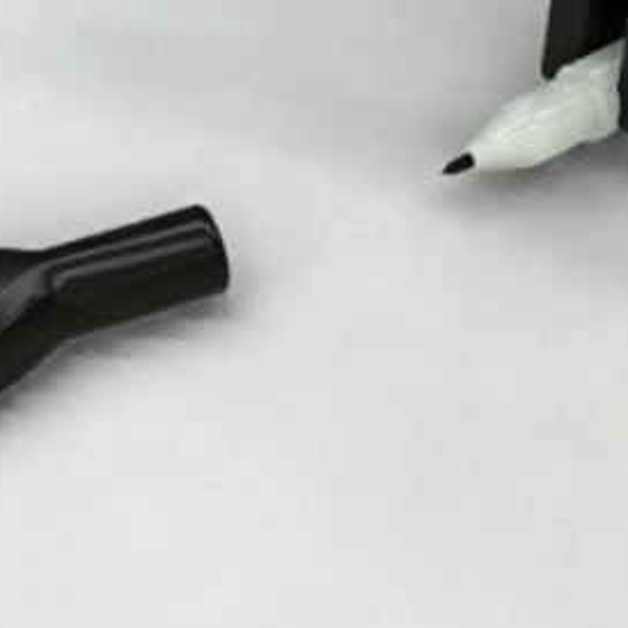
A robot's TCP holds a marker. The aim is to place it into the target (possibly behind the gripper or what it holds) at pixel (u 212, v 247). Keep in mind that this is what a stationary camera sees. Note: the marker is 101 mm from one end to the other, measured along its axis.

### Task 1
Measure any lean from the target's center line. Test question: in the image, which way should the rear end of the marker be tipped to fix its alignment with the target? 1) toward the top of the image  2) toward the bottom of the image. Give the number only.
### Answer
2

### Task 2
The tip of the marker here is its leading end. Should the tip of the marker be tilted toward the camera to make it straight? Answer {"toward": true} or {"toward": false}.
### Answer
{"toward": true}
